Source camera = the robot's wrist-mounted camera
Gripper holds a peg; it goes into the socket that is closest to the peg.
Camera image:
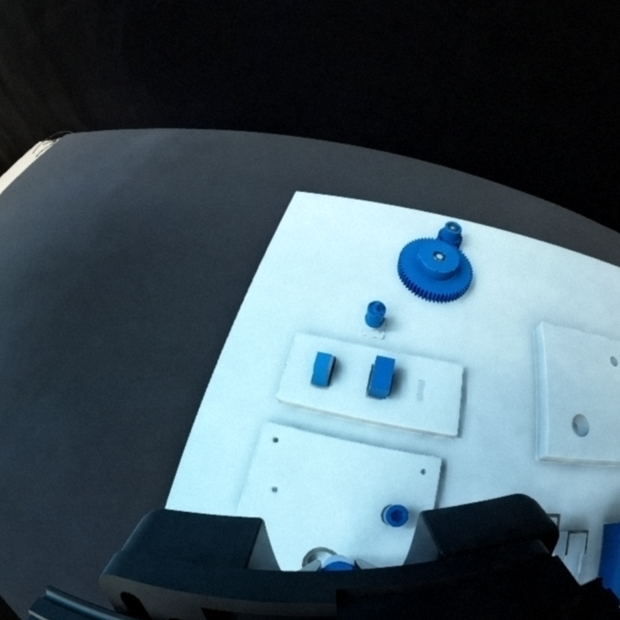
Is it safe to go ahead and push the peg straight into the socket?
No. Swing the peg's rear end 4.4° down in the image, pivoting on its leading end. Shift the peg 8.6 mm left and 1.0 mm down in the image. Then guide it straight in.
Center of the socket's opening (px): (321, 565)
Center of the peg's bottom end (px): (337, 568)
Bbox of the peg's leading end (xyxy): [322, 554, 353, 582]
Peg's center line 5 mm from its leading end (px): (337, 569)
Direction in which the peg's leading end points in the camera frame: [0.02, 0.58, 0.81]
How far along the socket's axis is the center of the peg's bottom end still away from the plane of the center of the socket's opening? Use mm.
Can't tell exactly when looking along the axis: about 2 to 23 mm. A side view would help.
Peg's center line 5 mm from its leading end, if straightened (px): (338, 570)
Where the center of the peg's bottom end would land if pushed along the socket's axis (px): (337, 563)
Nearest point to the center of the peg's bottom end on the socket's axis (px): (320, 570)
